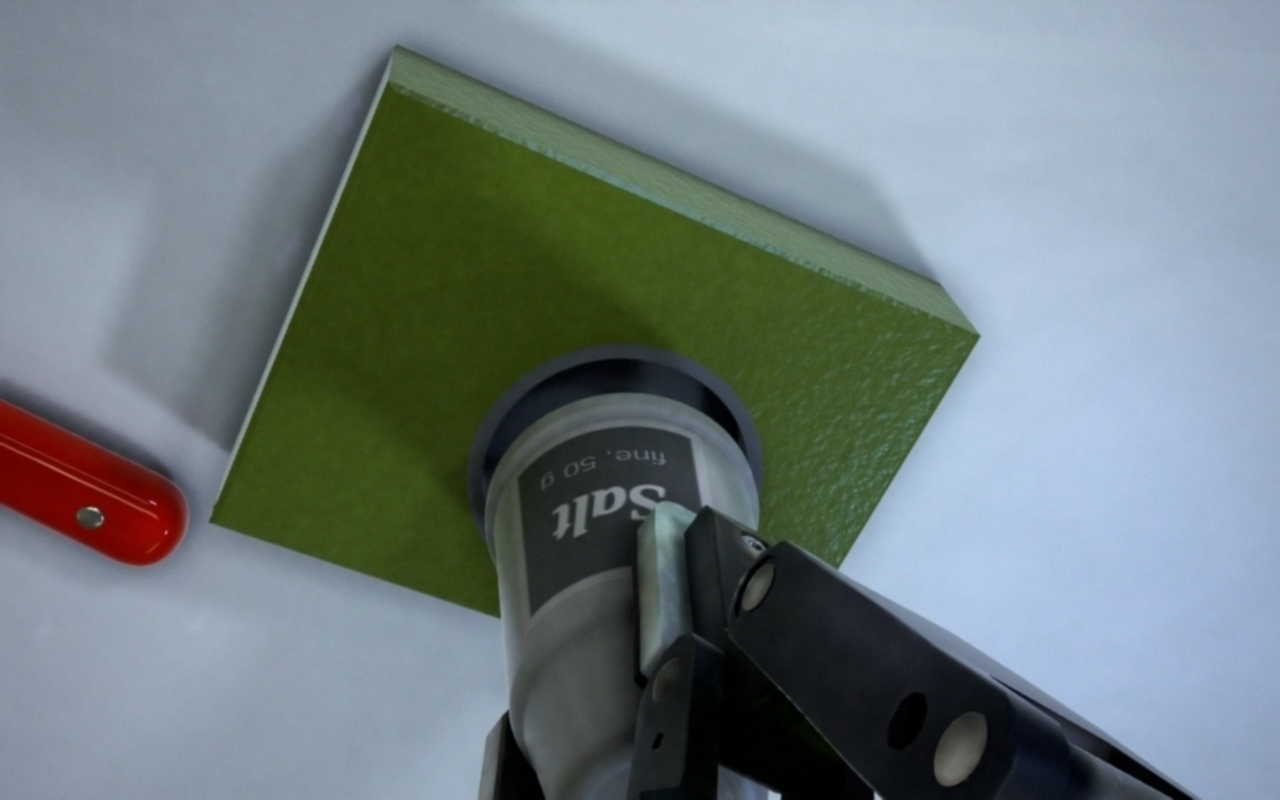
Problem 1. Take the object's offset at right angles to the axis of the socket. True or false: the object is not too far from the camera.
True
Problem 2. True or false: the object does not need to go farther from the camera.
False
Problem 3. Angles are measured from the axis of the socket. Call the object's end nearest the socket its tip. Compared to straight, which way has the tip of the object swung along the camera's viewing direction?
Toward the camera
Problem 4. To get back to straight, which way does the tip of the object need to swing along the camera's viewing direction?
Away from the camera
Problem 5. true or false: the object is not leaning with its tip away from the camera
true
